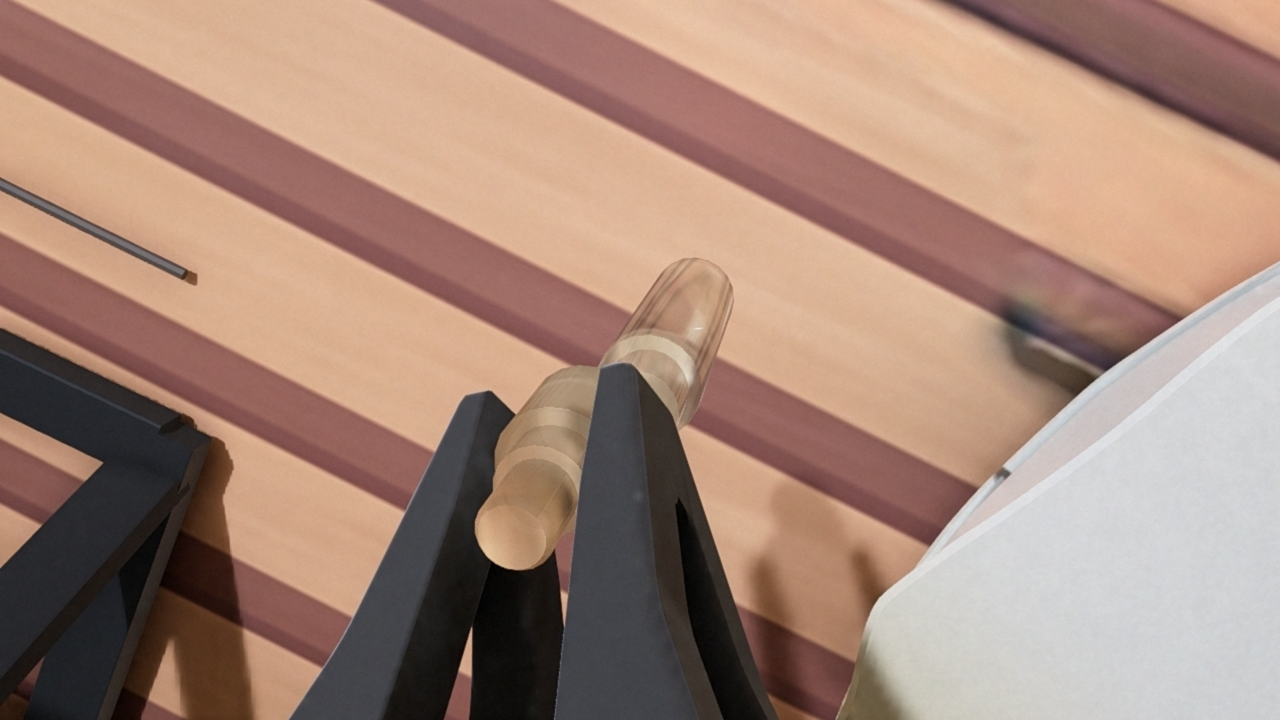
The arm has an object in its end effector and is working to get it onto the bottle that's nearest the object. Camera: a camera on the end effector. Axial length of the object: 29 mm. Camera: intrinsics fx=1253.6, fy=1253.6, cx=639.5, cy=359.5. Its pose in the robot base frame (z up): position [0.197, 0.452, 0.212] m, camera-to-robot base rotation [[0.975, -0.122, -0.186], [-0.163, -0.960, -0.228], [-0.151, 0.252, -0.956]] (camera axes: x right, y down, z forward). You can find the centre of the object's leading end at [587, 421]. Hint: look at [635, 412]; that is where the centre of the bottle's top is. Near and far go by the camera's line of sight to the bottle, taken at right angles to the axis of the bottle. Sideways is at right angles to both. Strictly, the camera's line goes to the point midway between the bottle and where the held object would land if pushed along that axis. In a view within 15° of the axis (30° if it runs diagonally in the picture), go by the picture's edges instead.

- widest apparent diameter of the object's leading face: 120 px
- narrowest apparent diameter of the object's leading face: 107 px
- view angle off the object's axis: 27°
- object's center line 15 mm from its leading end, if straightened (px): [559, 465]
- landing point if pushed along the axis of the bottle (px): [597, 406]

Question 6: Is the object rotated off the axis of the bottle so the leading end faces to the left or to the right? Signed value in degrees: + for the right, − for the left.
1

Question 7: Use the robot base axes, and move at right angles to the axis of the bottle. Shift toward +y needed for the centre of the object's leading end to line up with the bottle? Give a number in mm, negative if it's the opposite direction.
-1.3

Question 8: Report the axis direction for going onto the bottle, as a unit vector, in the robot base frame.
[0.00, 0.00, -1.00]

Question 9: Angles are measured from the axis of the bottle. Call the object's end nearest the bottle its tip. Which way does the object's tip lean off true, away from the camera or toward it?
Toward

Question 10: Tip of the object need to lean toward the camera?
No

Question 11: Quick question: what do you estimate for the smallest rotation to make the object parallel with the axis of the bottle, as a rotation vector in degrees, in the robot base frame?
[-4, 4, 0]
